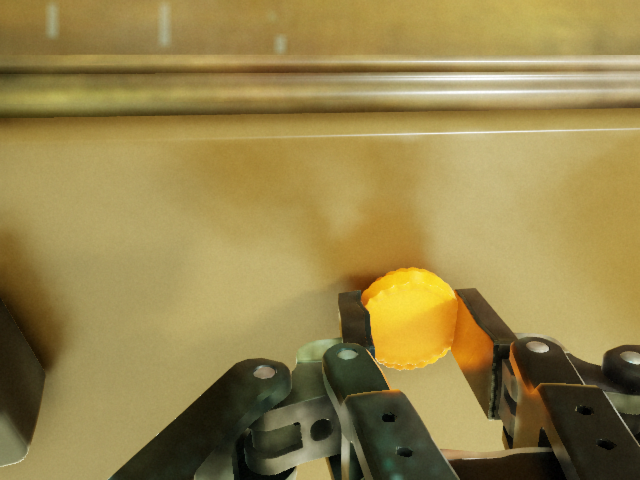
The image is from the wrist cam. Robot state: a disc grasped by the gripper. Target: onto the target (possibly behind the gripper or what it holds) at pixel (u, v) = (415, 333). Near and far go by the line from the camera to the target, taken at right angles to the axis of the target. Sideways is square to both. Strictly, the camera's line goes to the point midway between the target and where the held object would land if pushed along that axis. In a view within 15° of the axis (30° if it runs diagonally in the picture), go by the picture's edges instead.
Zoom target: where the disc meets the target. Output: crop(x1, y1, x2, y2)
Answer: crop(270, 200, 530, 460)
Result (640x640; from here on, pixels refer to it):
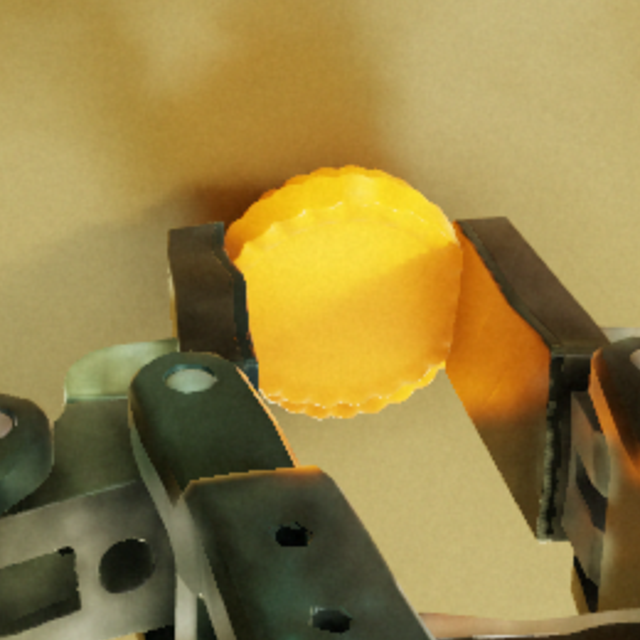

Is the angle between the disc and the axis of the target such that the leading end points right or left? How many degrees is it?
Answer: Right, 7.3°

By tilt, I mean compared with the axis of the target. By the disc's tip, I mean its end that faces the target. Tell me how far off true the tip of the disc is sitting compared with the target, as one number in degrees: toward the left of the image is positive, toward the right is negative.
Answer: -7.3°

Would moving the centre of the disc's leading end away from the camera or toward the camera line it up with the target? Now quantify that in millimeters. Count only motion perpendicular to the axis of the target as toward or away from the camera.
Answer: Away, 12 mm

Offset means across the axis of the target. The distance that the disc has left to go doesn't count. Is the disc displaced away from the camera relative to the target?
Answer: No
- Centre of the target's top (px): [357, 328]
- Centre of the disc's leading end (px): [334, 277]
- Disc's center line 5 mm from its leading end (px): [340, 302]
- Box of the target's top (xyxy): [239, 228, 473, 419]
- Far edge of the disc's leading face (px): [376, 362]
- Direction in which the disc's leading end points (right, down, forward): [-0.03, -0.51, 0.86]
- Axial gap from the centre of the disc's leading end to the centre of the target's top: 3 mm
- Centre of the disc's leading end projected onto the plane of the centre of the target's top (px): [327, 264]
